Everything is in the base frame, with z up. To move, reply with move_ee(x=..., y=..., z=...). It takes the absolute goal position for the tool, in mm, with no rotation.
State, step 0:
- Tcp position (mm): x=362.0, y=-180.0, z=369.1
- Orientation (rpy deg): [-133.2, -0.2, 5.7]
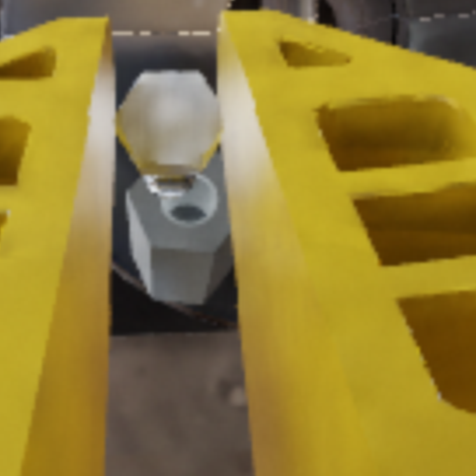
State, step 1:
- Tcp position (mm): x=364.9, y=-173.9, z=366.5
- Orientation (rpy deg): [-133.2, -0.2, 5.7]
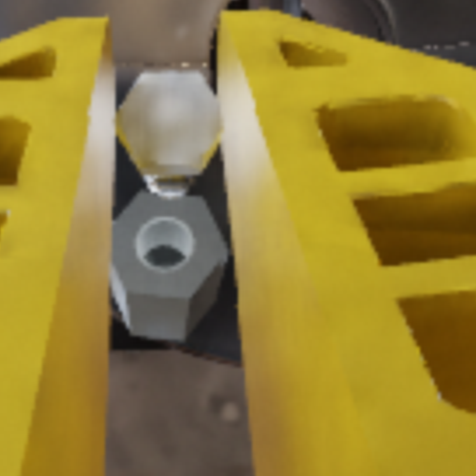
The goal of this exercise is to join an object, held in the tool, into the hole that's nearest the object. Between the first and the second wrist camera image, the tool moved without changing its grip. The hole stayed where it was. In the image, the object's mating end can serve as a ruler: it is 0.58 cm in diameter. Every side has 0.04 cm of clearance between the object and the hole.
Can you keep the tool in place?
move_ee(x=364.9, y=-173.9, z=366.5)
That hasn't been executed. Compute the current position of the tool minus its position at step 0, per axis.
x=2.9, y=6.1, z=-2.6
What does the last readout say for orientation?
[-133.2, -0.2, 5.7]
